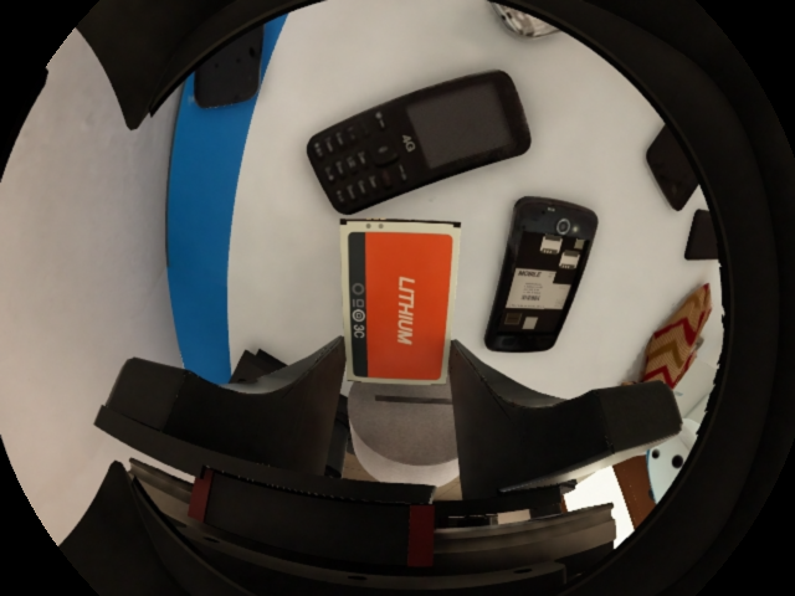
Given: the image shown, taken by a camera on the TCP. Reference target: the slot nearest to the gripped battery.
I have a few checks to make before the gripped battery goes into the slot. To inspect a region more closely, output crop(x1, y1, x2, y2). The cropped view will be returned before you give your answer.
crop(230, 160, 520, 450)
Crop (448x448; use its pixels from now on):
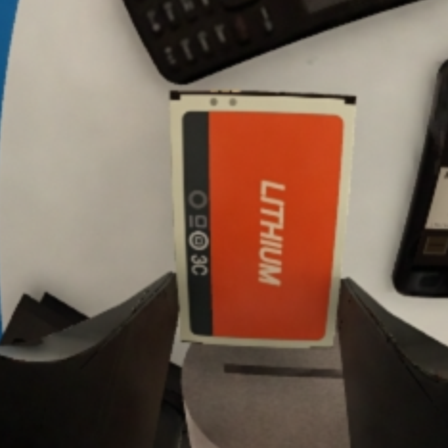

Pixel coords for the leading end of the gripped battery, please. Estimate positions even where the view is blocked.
(256, 343)

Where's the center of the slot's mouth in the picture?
(293, 372)

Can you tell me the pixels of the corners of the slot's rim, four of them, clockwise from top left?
(223, 363), (361, 369), (362, 378), (222, 372)

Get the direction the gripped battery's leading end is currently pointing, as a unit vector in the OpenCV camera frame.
[-0.02, 0.94, 0.34]

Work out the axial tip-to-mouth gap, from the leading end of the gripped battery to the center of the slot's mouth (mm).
19.6 mm

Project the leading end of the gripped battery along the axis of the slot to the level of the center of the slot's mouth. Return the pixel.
(254, 375)

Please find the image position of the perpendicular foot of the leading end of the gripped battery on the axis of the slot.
(298, 340)

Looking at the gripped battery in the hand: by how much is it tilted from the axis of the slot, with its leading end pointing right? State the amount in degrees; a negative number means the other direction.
2

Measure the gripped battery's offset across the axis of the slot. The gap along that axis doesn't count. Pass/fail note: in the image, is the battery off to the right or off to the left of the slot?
Off to the left

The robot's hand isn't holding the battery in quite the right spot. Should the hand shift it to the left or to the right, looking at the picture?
It should shift it to the right.

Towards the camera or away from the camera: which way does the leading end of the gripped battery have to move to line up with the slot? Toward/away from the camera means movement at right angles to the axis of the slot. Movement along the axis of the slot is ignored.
Away

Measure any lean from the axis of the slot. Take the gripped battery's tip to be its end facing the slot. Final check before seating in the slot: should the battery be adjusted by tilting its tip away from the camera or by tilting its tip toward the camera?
It should be adjusted by tilting its tip 13° away from the camera.

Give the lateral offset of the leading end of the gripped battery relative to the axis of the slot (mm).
15.4 mm
